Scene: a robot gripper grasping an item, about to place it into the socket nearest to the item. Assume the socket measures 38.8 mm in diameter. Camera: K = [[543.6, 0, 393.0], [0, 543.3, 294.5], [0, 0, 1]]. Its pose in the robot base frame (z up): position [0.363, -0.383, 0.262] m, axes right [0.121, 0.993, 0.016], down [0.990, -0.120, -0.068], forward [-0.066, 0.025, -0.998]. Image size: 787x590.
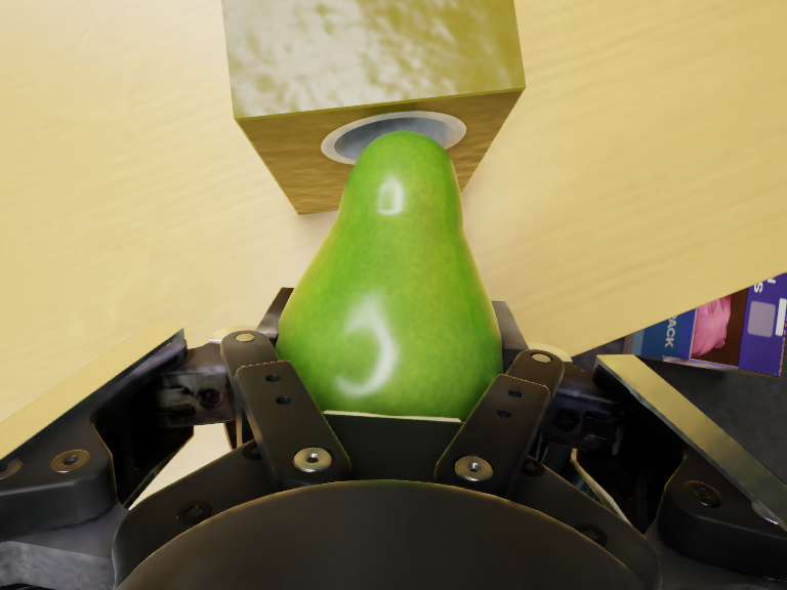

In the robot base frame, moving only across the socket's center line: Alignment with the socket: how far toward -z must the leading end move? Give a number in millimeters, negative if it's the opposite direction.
16.0
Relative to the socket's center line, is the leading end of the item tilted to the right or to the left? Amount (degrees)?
right, 12 degrees
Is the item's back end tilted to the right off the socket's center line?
no
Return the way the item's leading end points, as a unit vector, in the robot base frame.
[-0.98, 0.21, 0.06]
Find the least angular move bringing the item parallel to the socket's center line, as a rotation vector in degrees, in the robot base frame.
[0, -3, 12]
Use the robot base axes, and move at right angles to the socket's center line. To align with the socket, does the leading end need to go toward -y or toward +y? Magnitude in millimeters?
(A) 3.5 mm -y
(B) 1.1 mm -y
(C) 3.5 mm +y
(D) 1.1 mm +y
A
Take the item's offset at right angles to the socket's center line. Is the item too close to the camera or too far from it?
Too close
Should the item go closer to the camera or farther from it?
Farther
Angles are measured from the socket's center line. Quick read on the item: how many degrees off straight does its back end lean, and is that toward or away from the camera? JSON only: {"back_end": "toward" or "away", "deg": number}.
{"back_end": "away", "deg": 2}
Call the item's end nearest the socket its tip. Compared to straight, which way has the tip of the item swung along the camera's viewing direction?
Toward the camera
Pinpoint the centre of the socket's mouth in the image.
[393, 141]
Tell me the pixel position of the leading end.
[408, 135]
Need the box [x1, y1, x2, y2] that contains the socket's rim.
[334, 117, 452, 161]
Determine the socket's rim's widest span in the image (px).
120 px
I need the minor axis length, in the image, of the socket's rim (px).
42 px
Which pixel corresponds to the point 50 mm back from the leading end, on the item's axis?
[392, 303]
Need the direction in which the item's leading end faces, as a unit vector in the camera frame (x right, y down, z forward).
[0.09, -1.00, 0.01]
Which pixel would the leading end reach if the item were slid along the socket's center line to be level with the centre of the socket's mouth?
[406, 121]
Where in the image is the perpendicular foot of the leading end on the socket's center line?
[395, 154]
